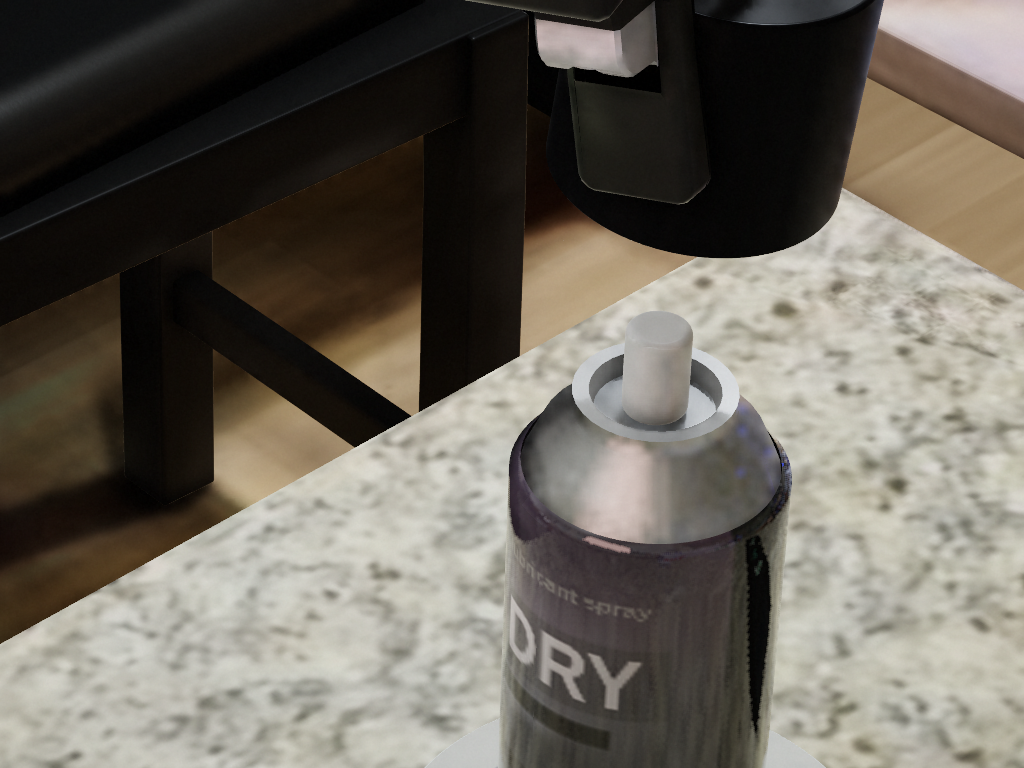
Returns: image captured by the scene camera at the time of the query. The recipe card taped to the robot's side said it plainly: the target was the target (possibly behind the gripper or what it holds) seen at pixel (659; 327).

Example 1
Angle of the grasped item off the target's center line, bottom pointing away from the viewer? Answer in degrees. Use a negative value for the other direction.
+1
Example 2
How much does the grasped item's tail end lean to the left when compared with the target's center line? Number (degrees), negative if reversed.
-6
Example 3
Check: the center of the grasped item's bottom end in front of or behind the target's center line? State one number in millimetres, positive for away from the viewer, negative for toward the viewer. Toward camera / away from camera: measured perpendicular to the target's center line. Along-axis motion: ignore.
+2.9
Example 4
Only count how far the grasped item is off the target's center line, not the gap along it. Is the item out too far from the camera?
Yes
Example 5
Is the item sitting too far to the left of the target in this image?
No
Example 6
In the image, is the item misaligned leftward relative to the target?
No
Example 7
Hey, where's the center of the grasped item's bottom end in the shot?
(693, 168)
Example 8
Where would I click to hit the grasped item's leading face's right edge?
(840, 190)
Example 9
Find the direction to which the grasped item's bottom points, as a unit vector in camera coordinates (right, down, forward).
[-0.13, 0.78, 0.62]
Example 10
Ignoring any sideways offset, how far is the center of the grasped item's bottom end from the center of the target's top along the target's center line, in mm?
32.1 mm
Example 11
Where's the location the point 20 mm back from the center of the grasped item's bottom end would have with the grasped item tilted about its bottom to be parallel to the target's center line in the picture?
(699, 70)
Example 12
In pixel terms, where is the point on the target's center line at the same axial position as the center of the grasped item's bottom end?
(669, 176)
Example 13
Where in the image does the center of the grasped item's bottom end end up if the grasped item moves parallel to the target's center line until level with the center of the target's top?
(682, 319)
